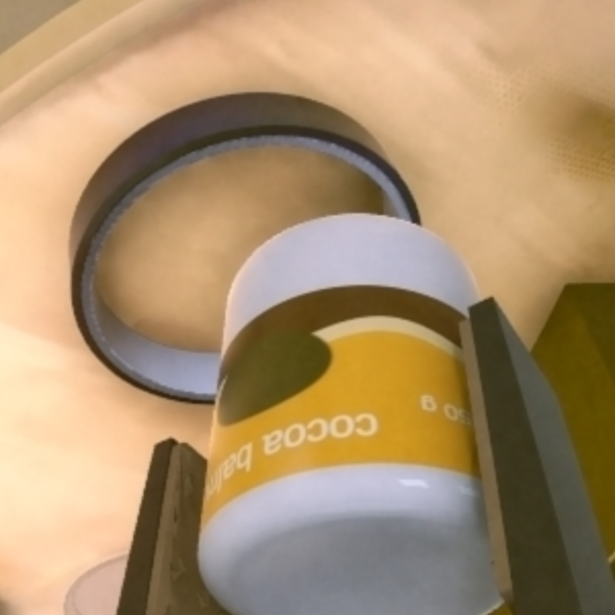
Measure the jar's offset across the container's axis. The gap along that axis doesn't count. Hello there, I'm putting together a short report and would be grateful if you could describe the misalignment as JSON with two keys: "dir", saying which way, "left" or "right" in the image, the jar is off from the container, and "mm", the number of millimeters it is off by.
{"dir": "right", "mm": 17.4}
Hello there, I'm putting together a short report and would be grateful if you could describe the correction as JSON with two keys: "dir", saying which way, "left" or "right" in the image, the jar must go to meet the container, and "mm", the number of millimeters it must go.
{"dir": "left", "mm": 17.4}
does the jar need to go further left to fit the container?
yes
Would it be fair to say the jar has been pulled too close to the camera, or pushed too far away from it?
pulled
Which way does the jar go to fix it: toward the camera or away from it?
Away from the camera, 3.2 mm.
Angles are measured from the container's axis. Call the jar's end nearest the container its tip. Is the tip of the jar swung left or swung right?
It's swung right.
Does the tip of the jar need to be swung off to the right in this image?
No.
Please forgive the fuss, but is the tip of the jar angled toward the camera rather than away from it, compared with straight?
No
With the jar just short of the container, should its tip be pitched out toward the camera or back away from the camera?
Out toward the camera
